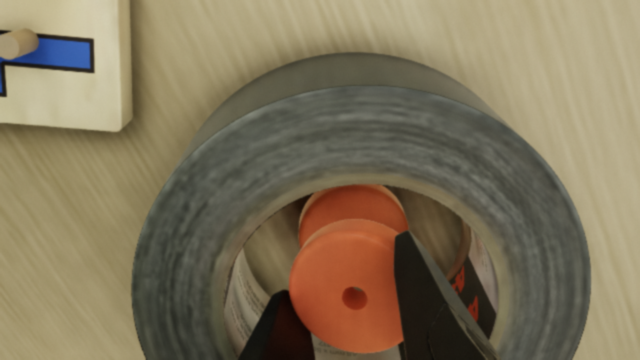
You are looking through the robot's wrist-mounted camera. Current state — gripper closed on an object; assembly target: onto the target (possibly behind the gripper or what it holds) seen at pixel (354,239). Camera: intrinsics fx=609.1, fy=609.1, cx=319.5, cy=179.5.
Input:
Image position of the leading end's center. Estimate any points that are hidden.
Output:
[360, 277]
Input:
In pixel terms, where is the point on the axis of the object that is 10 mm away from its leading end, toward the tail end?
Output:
[353, 295]
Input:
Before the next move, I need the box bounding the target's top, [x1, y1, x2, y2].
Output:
[299, 188, 409, 287]
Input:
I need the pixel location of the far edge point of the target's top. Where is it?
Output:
[360, 286]
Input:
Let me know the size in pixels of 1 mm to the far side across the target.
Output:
2.7
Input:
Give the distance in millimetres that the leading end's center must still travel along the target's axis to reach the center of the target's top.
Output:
32.5 mm
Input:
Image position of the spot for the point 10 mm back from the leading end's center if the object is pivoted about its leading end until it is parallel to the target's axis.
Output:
[363, 297]
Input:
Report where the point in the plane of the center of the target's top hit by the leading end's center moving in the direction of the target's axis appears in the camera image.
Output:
[353, 227]
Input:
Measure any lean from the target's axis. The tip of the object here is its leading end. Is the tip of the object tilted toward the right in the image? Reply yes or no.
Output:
yes
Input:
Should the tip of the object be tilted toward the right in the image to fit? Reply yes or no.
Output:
no
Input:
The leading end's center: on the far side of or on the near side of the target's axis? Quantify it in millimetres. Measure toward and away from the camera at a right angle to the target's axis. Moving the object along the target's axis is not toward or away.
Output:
Near side, 4.2 mm
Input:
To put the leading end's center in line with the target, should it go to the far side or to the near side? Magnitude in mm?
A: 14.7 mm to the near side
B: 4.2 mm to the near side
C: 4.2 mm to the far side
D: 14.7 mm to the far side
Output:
C
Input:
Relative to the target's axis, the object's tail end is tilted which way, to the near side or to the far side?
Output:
Near side
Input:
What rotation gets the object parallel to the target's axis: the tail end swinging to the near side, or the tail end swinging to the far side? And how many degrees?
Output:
Far side, 3°
